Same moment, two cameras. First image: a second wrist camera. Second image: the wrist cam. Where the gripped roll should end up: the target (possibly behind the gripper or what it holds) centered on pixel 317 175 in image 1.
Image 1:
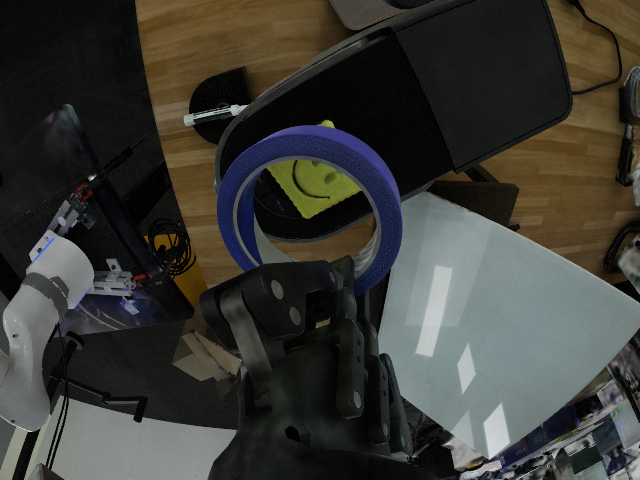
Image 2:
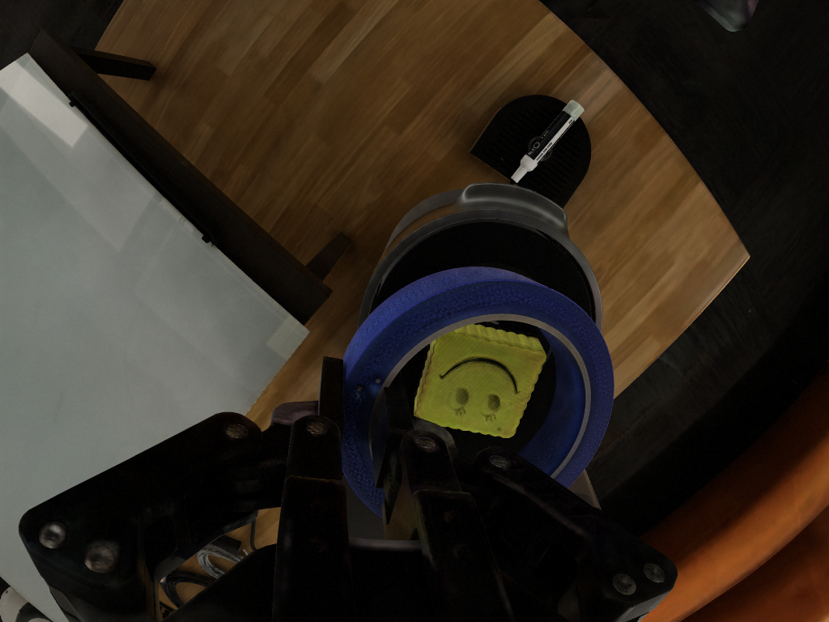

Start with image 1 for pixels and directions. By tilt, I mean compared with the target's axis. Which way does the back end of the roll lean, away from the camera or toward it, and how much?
Toward the camera, 4.4 degrees.

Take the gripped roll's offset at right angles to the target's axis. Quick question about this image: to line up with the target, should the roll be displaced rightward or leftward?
It should be displaced rightward.

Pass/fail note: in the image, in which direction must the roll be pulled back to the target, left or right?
Right

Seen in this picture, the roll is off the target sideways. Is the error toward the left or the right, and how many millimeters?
Toward the left, 2.7 mm

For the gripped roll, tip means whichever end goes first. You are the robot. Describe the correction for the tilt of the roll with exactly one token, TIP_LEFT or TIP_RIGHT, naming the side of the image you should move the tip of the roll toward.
TIP_LEFT

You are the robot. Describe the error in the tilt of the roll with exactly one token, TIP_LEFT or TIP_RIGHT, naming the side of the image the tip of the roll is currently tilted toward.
TIP_RIGHT

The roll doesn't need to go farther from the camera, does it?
No, it doesn't.

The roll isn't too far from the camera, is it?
Yes, it is.
